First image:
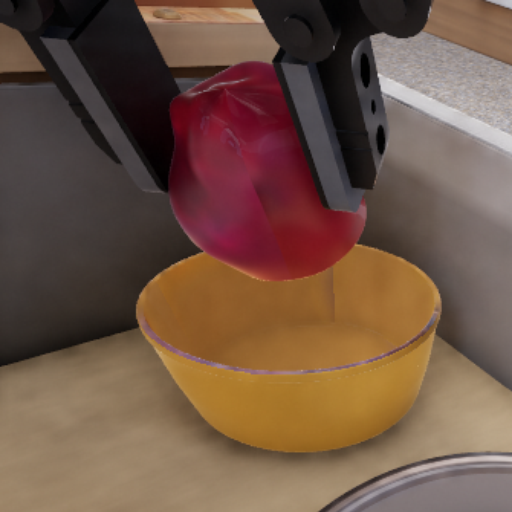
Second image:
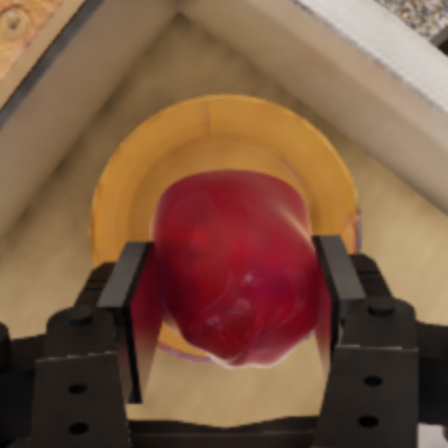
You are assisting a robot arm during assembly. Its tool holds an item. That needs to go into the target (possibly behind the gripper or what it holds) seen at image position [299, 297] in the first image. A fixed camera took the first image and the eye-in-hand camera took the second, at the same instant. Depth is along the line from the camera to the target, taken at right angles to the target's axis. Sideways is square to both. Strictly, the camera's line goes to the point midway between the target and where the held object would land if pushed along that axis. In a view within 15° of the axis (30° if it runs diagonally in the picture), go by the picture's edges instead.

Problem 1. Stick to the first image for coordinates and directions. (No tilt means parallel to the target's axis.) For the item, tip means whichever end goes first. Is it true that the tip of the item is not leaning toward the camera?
Yes
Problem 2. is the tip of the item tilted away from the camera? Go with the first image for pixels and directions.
yes
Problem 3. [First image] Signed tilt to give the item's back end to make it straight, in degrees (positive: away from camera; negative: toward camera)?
+31°
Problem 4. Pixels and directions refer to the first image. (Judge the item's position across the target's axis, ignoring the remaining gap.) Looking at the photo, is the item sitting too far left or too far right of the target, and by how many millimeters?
Too far left, 1.0 mm
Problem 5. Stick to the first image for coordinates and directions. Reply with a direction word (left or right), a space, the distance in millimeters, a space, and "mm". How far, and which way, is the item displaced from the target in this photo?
left 1.0 mm
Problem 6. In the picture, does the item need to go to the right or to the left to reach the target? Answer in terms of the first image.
It needs to go to the right.
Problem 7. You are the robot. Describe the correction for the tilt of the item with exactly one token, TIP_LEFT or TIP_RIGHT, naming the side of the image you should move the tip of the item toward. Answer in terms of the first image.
TIP_LEFT
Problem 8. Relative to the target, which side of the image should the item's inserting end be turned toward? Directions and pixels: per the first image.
Left
